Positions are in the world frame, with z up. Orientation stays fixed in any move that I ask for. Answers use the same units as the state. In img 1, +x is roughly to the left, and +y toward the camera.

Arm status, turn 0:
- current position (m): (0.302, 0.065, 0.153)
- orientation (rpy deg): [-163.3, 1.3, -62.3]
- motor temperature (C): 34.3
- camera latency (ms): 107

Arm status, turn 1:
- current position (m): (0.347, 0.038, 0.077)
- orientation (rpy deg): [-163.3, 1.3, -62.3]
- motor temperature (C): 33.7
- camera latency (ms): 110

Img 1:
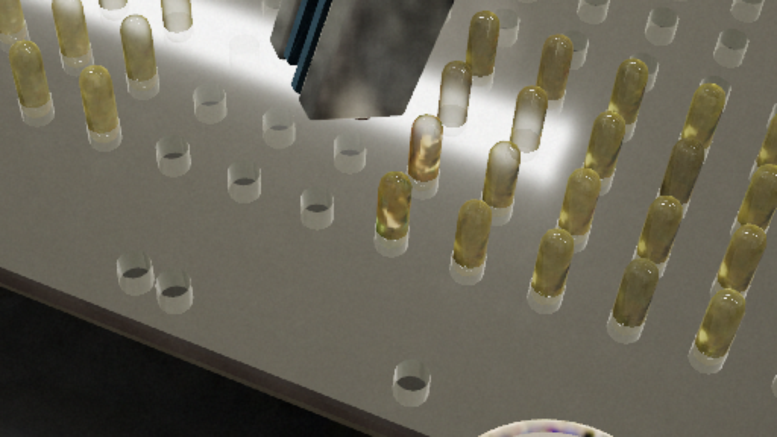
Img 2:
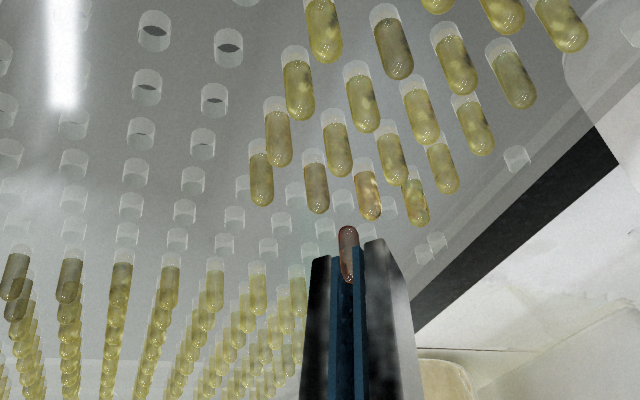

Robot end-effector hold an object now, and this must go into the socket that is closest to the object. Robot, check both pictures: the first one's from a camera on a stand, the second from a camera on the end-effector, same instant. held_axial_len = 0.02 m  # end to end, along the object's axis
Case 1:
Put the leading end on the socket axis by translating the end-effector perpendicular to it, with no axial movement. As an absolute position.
(0.349, 0.038, 0.077)

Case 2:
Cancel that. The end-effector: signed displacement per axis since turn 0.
(0.045, -0.027, -0.076)
